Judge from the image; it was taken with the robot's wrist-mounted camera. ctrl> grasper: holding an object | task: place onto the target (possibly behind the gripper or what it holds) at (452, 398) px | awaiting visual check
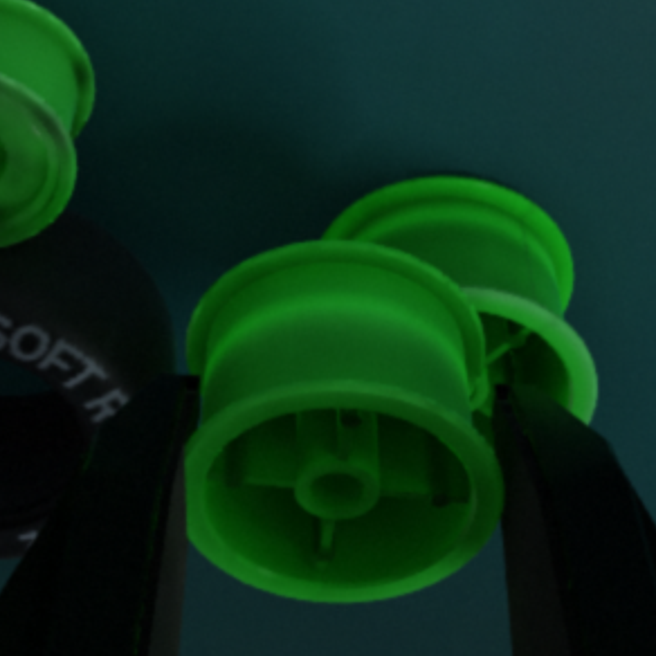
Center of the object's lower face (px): [334, 347]
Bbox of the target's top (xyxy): [309, 290, 599, 496]
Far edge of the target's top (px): [455, 497]
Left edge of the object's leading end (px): [186, 353]
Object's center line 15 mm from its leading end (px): [336, 457]
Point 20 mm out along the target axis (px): [467, 544]
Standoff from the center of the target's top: 2.2 mm
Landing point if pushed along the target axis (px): [334, 333]
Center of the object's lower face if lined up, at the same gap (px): [454, 412]

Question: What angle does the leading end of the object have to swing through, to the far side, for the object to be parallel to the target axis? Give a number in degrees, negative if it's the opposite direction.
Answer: 1.8

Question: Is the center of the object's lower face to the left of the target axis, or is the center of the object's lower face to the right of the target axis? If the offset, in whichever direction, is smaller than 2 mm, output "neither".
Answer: Left

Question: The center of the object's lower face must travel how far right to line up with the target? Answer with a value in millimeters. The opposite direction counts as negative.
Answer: 13.4

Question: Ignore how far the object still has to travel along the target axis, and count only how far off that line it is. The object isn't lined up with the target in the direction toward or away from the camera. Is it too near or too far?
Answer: Too near

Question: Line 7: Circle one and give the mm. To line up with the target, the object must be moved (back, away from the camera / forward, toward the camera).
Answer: Back, away from the camera, 11.0 mm

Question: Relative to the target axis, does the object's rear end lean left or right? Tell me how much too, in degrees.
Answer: 0.4° right
